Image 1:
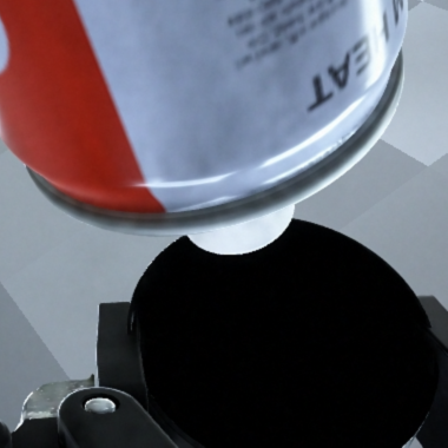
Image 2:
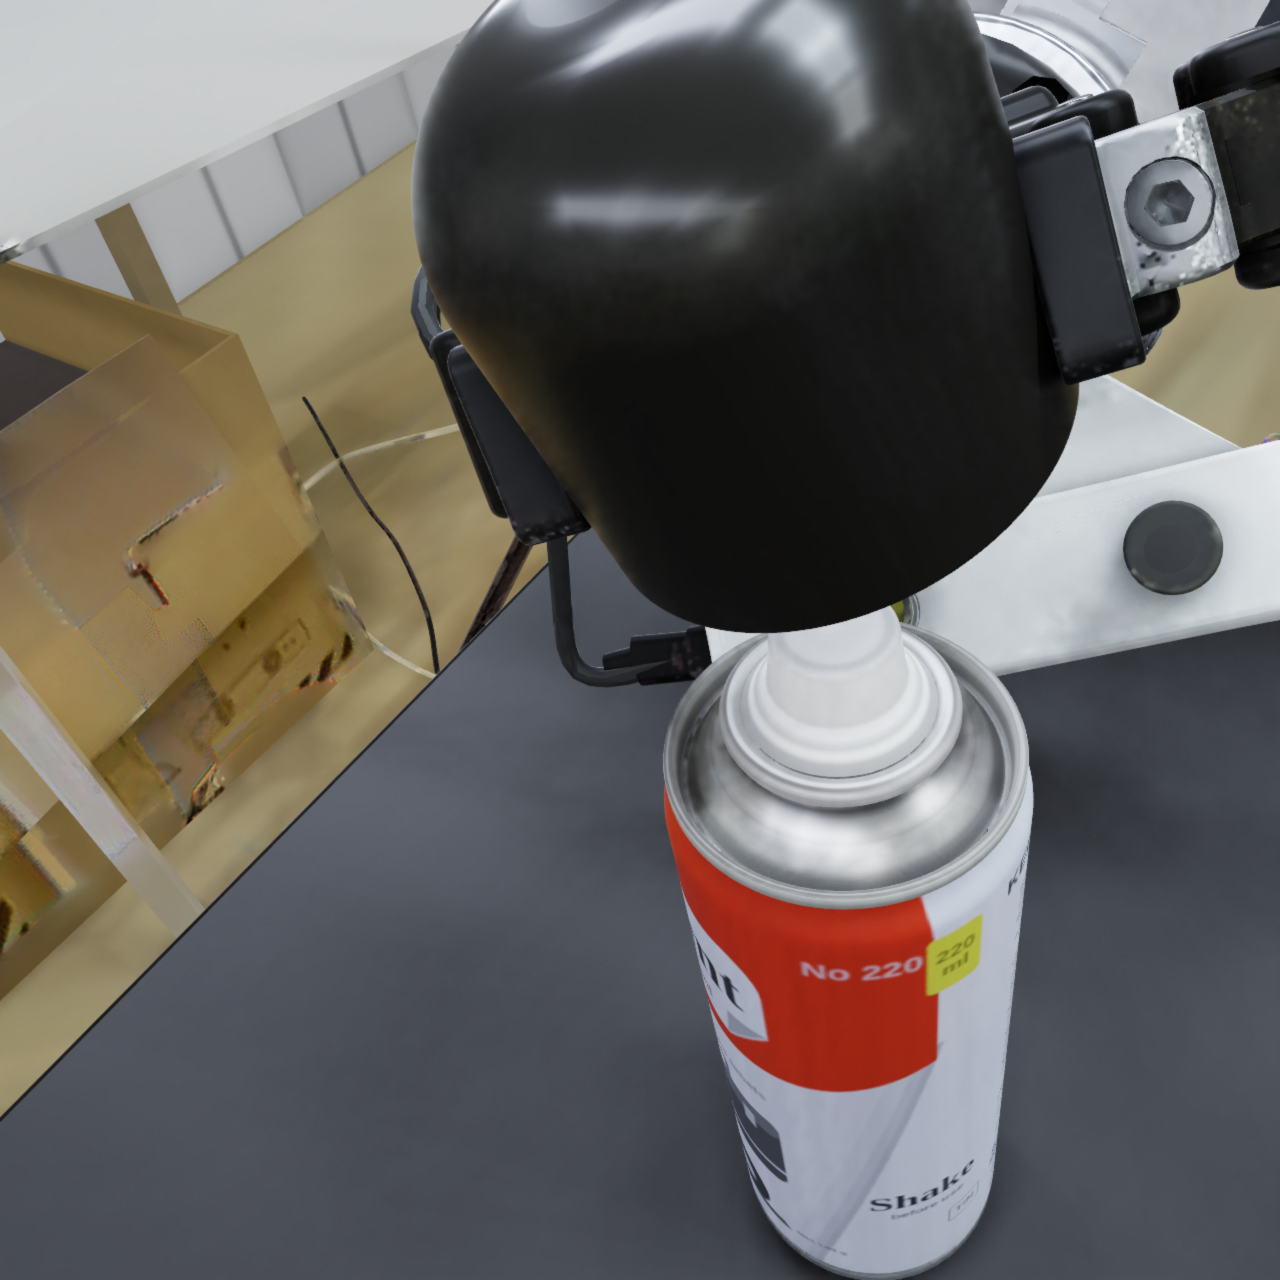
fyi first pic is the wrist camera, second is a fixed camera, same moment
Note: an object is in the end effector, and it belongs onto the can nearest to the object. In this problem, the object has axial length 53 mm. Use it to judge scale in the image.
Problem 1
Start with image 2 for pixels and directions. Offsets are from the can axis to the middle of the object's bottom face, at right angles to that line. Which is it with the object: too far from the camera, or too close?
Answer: Too close to the camera, 1.5 mm.
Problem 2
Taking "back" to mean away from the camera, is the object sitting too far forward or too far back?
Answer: too far forward
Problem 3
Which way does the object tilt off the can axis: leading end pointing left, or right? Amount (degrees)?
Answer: Right, 17°
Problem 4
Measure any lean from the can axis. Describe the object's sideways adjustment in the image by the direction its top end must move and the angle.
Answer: Right, 17°
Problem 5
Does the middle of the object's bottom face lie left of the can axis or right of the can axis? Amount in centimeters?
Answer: Right, 0.05 cm
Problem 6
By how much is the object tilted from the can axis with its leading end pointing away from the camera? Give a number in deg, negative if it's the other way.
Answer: 5
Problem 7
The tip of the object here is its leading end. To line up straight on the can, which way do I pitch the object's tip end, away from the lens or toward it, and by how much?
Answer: Toward the lens, 5°
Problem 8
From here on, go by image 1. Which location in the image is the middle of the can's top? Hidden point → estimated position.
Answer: [239, 215]
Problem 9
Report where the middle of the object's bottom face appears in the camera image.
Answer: [279, 331]
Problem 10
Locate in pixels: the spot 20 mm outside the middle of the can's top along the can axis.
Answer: [264, 297]
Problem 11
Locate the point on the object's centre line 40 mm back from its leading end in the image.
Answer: [253, 436]
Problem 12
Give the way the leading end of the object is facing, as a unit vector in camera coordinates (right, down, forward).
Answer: [-0.05, -0.69, -0.73]
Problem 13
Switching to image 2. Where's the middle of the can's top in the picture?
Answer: [834, 627]
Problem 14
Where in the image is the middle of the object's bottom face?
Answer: [826, 434]
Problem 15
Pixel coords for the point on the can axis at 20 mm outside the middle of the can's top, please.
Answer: [826, 506]
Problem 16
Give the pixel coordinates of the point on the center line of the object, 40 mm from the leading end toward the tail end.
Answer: [669, 117]
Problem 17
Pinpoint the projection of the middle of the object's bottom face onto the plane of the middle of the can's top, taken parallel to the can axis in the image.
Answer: [838, 635]
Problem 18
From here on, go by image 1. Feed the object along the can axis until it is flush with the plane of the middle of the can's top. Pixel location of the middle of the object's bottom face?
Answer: [241, 207]
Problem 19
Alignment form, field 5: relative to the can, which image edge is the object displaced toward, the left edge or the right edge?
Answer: Right edge
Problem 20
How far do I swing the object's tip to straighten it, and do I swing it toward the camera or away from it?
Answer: 7°, away from the camera
